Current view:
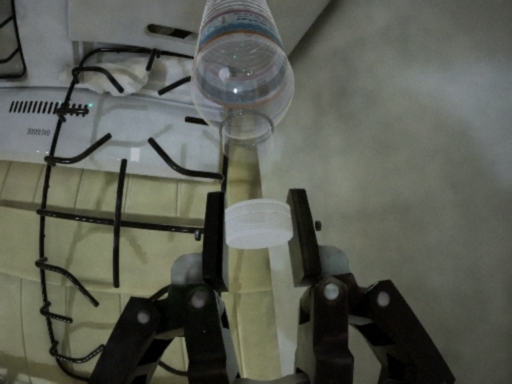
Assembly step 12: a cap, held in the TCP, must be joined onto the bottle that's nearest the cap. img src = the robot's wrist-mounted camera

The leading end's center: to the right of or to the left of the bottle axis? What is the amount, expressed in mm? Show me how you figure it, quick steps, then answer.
Leading end at [256, 213], bottle at [246, 131]
Gap along the axis ≈ 43.4 mm
Pushed straight on, it lands at [248, 131]
Its miss has a component of 1.6 px to the right
Scale that way ≈ 1.97 px/mm
Offset = 1.6 / 1.97 = 0.8 mm
Answer: right, 0.8 mm
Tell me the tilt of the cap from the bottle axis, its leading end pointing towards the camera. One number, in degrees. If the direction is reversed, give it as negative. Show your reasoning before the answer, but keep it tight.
Leading end at [256, 213]
10 mm back along its center line: [258, 236]
If it were straight, that would be at [258, 236]
The difference has a component of 0.3 px nearer to the camera
At about 0.51 px/mm, that's 0.3 / 0.51 = 0.6 mm
Its rear end leans asin(0.6 / 10) = 3° that way, so its leading end points further from the camera
Answer: -3
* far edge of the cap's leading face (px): [257, 224]
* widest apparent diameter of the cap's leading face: 68 px
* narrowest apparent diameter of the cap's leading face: 25 px
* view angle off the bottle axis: 51°
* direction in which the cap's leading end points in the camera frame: [-0.10, -0.89, 0.45]
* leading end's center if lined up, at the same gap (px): [254, 213]
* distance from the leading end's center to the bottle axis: 0.8 mm
